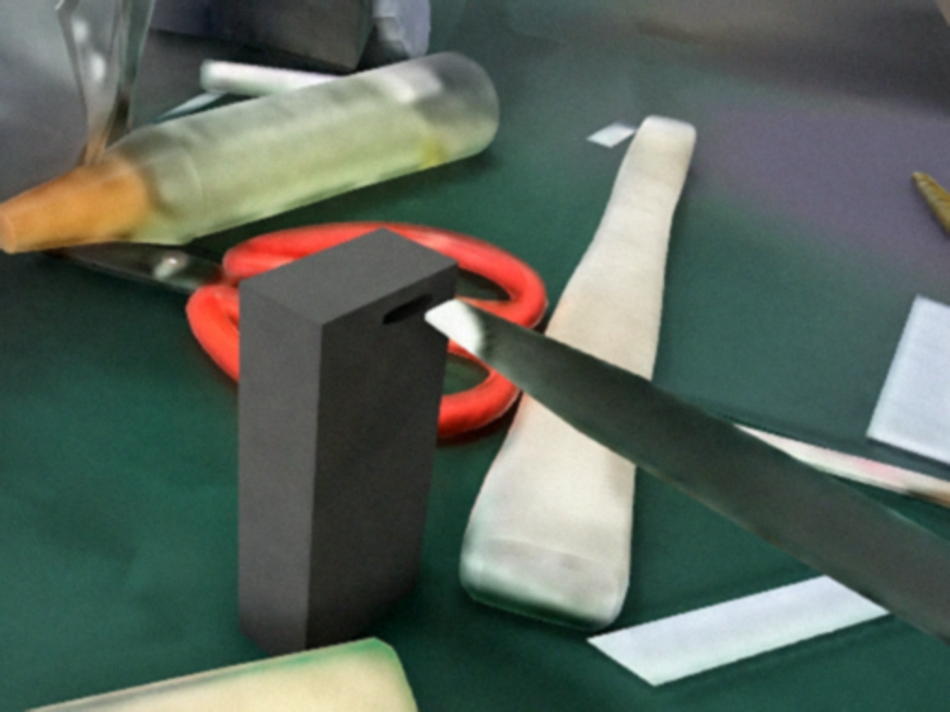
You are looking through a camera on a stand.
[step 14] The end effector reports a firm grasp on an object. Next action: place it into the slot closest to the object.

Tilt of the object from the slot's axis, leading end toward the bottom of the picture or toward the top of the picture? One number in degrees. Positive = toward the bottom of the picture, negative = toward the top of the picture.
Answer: -3
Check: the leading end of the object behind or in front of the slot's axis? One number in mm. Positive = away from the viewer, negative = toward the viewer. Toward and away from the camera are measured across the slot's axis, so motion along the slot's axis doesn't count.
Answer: 4
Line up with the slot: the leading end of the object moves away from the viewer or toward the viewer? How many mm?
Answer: toward, 4 mm
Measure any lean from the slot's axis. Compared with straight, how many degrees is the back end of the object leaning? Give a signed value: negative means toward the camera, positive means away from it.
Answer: +2°
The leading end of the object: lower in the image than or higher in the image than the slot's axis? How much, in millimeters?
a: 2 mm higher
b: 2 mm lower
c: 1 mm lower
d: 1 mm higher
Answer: a
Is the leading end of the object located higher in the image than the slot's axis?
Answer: yes
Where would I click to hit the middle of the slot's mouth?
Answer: (408, 309)
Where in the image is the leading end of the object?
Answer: (440, 308)
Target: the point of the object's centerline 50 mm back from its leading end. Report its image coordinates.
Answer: (713, 460)
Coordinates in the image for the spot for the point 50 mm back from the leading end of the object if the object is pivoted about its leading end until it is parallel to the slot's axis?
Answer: (719, 443)
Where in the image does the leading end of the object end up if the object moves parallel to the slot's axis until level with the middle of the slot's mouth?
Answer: (428, 302)
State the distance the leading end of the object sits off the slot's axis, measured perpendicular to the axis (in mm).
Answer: 5 mm
